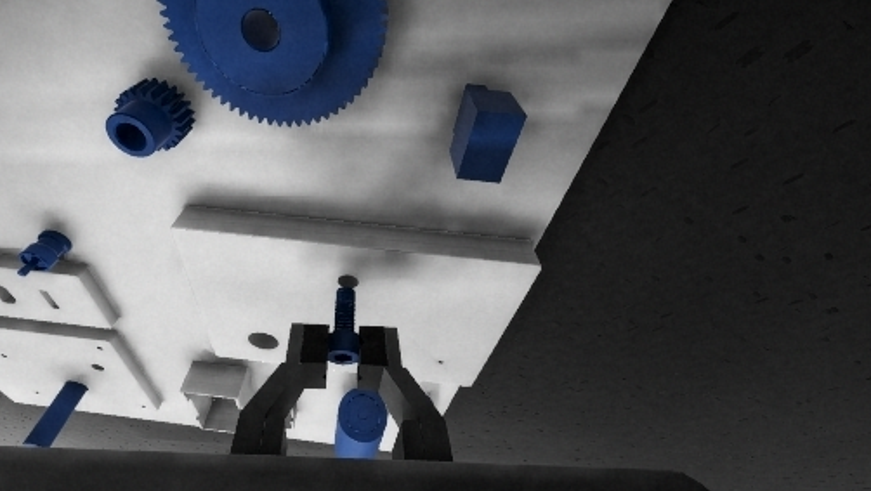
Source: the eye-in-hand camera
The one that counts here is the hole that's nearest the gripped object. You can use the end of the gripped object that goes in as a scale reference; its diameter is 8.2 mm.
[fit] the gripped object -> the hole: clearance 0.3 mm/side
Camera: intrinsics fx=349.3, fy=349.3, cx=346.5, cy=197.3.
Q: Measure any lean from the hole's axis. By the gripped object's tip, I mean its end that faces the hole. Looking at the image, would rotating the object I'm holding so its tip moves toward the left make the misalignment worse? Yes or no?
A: Yes
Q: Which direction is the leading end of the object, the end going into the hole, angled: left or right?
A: left
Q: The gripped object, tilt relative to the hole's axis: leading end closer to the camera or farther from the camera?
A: Closer
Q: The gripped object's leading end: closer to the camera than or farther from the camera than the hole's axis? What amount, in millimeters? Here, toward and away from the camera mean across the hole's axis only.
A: Farther, 1.6 mm
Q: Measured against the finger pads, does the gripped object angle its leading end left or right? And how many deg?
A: Right, 1°
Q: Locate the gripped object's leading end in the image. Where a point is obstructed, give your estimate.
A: [345, 291]
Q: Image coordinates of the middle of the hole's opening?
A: [348, 281]
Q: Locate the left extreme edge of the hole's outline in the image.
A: [337, 280]
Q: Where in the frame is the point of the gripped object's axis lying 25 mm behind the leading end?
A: [343, 349]
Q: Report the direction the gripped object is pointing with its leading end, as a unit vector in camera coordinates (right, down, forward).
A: [0.03, -0.68, 0.74]
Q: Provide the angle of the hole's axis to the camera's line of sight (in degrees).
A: 52°
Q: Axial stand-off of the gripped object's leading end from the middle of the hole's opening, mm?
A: 3.9 mm
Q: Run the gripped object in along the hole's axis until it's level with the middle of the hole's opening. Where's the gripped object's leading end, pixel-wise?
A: [346, 284]
